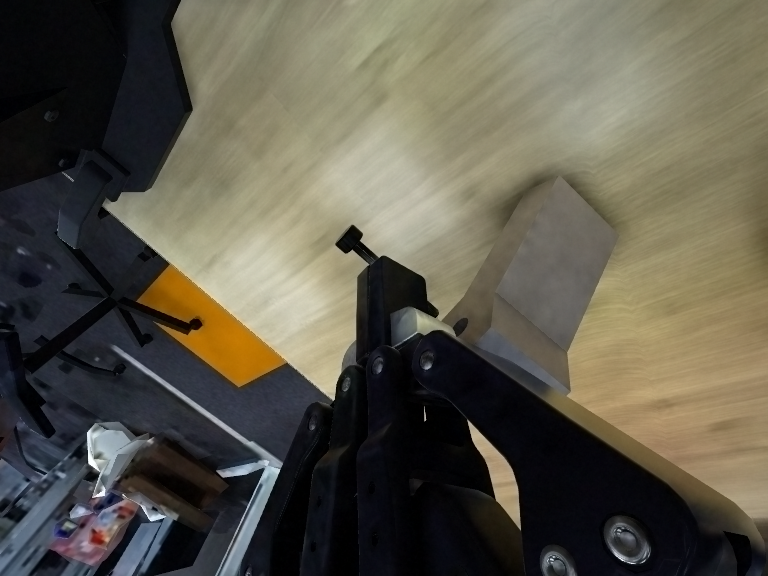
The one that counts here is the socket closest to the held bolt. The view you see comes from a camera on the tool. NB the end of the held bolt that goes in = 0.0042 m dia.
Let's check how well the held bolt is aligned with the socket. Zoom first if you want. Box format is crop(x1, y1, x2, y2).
crop(410, 280, 510, 380)
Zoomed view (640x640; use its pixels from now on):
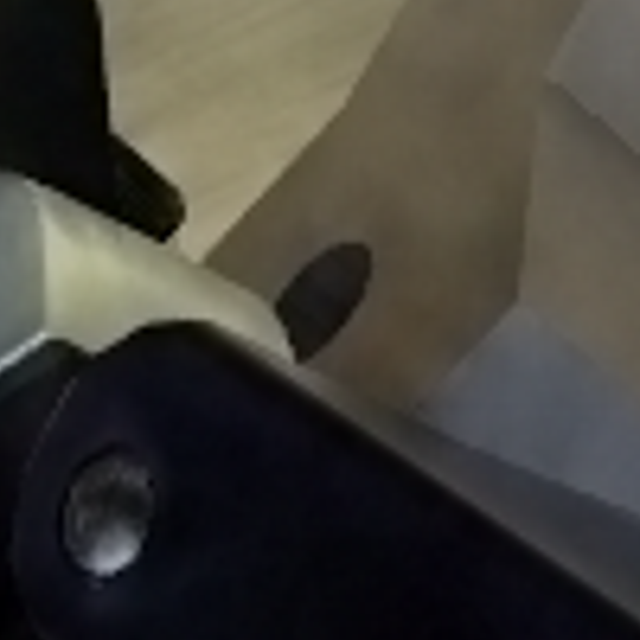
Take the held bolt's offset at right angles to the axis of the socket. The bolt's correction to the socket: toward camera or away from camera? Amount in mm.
Toward camera, 4.9 mm.
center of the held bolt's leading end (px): (167, 225)
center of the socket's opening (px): (315, 304)
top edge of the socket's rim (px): (364, 242)
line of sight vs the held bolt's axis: 66°
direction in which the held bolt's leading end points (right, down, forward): [0.73, 0.63, 0.26]
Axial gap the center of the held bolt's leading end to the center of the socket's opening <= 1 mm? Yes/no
no
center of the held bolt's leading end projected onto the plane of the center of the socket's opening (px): (268, 305)
